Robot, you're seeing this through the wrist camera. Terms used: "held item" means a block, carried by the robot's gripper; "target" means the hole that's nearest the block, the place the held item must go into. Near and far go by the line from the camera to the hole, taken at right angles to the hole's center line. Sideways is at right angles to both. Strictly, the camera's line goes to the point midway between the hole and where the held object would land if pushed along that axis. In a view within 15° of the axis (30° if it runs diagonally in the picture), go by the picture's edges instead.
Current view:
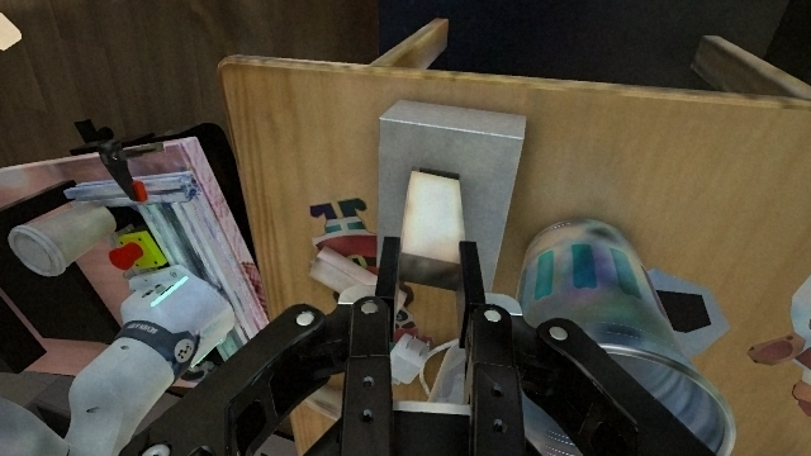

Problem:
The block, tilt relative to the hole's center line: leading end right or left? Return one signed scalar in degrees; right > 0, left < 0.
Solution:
-11

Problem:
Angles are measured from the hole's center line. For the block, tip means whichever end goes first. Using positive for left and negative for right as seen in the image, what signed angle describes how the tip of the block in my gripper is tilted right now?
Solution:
11°

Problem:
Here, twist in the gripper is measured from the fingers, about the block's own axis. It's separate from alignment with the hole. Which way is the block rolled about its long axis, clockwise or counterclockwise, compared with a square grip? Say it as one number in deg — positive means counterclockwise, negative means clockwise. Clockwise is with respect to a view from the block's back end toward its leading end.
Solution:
-9

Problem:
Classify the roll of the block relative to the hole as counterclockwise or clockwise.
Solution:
clockwise

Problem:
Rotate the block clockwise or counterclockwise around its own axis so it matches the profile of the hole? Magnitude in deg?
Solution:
counterclockwise, 8°

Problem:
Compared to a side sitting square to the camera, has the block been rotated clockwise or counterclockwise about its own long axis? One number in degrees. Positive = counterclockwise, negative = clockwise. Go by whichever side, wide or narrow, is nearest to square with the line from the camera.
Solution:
-12
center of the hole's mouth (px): [434, 182]
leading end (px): [432, 186]
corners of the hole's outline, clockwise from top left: [411, 165], [459, 173], [456, 198], [409, 190]
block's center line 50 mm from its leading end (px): [431, 237]
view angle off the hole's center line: 27°
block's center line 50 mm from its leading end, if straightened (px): [408, 233]
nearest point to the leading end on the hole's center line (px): [431, 186]
